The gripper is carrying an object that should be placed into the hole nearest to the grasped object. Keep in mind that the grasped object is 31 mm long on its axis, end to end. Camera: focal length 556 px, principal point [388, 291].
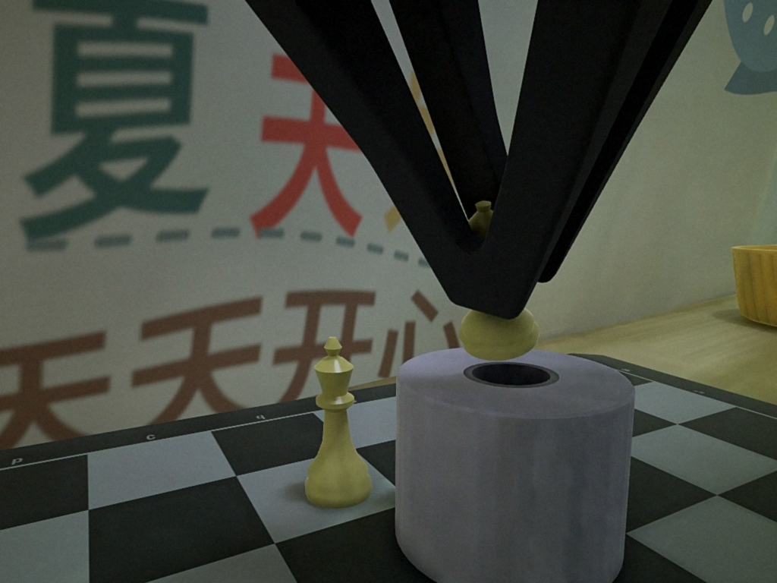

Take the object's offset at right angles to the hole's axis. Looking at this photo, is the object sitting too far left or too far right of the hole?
It's sitting too far left.
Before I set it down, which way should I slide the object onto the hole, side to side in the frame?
Right
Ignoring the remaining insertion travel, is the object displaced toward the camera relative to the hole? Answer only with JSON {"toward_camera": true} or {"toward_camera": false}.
{"toward_camera": true}
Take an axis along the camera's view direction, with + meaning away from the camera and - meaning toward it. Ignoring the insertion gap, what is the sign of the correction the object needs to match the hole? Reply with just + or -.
+
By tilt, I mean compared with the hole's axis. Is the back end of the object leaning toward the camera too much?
Yes
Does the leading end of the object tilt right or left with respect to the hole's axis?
Right
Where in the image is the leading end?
[499, 337]
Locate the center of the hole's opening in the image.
[510, 373]
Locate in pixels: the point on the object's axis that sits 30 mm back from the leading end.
[489, 208]
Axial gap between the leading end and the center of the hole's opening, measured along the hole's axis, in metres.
0.0095 m
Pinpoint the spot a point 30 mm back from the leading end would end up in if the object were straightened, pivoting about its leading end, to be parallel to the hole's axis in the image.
[504, 196]
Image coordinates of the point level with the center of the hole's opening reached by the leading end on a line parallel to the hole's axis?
[497, 380]
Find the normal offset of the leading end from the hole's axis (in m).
0.0064 m
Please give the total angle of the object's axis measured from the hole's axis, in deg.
23.7°
